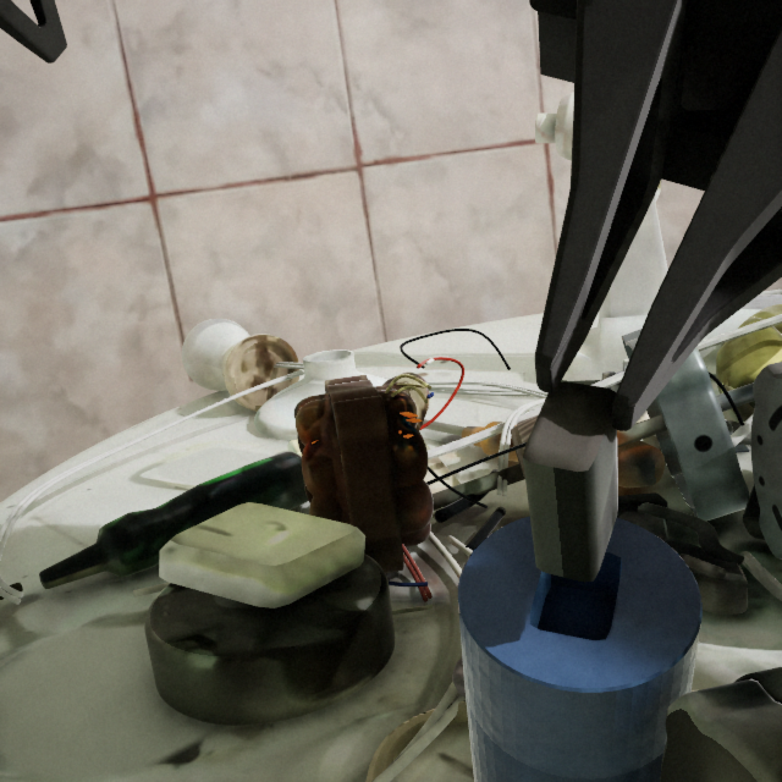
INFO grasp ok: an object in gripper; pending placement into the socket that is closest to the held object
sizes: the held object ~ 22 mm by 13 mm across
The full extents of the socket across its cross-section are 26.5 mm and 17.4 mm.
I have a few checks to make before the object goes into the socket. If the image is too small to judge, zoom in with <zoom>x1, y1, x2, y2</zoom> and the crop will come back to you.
<zoom>362, 260, 782, 680</zoom>
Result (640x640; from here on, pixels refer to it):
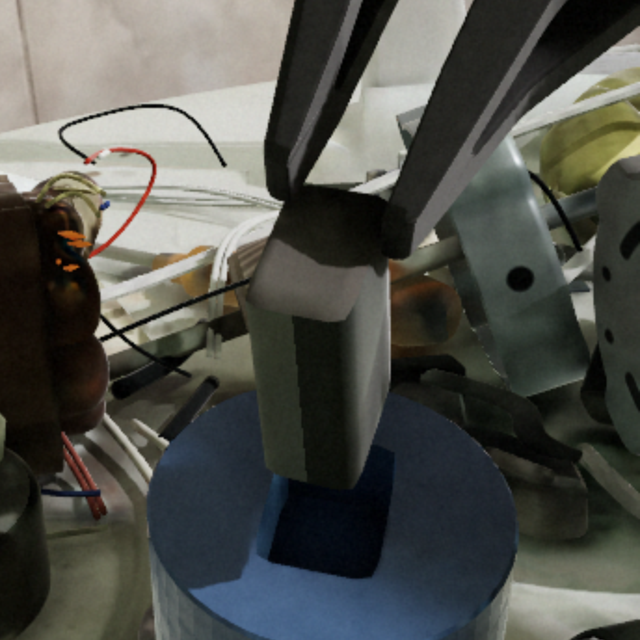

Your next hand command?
Swing the object's rear end 3 degrees right and 9 degrees to the far side, pivoting on its leading end. Turn it 6 degrees counterclockwise, as seen from its rear end. Then guide it straight in.

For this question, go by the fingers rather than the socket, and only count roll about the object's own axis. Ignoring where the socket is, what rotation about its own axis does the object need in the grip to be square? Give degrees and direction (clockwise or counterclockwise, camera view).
5° clockwise

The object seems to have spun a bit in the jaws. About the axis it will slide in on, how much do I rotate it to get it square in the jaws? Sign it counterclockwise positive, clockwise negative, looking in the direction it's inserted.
-5°

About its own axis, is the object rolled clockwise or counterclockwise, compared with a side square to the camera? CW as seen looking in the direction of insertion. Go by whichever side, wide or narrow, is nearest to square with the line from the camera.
Clockwise

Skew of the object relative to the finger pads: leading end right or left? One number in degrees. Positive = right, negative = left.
11

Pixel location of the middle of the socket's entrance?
(327, 501)

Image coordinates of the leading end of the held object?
(329, 424)

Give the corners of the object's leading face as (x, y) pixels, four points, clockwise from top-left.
(306, 356), (395, 375), (355, 500), (261, 476)

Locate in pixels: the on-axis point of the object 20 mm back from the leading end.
(323, 331)

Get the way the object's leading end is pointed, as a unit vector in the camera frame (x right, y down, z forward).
[0.18, 0.72, 0.67]

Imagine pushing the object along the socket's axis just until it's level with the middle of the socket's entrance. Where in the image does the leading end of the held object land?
(327, 503)

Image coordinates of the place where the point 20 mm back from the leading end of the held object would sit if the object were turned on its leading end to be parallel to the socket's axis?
(333, 314)
